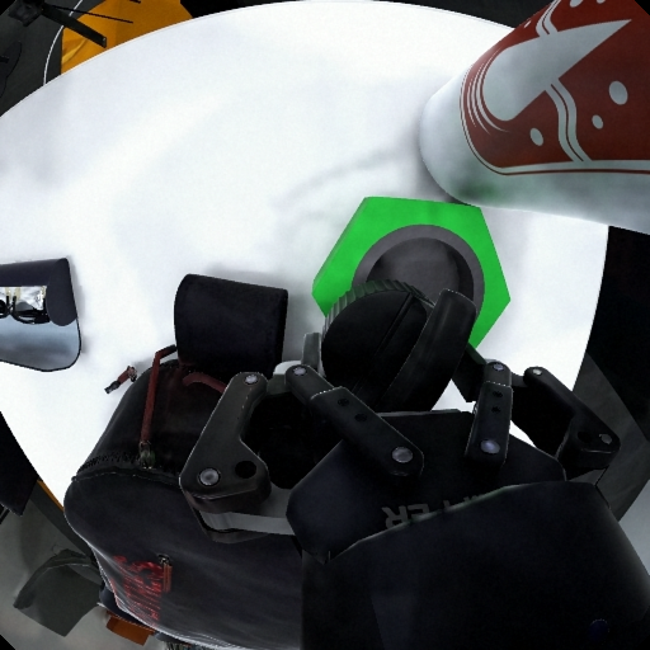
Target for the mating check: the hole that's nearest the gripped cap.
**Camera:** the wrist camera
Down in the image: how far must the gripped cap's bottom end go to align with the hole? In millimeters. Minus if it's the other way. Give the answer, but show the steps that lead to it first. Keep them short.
Leading end at (381, 336), hole at (421, 296)
Gap along the axis ≈ 10.4 mm
Pushed straight in, it lands at (378, 329)
Its miss has a component of 32.9 px down in the image
Scale that way ≈ 1.58 px/mm
Offset = 32.9 / 1.58 = 20.8 mm
Final answer: -20.8

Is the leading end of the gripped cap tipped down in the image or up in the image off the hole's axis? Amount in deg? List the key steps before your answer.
Leading end at (381, 336)
50 mm back along its center line: (400, 385)
If it were straight, that would be at (400, 384)
The difference has a component of 1.6 px down in the image
At about 1.95 px/mm, that's 1.6 / 1.95 = 0.8 mm
Its rear end leans asin(0.8 / 50) = 1° that way, so its leading end points up in the image
Final answer: up, 1°

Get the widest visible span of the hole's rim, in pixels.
115 px

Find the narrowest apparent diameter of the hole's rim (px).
106 px

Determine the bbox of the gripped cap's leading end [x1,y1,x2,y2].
[321, 278, 437, 385]

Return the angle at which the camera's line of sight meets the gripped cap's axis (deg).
27°

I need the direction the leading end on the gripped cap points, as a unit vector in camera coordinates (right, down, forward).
[0.00, -0.39, 0.92]
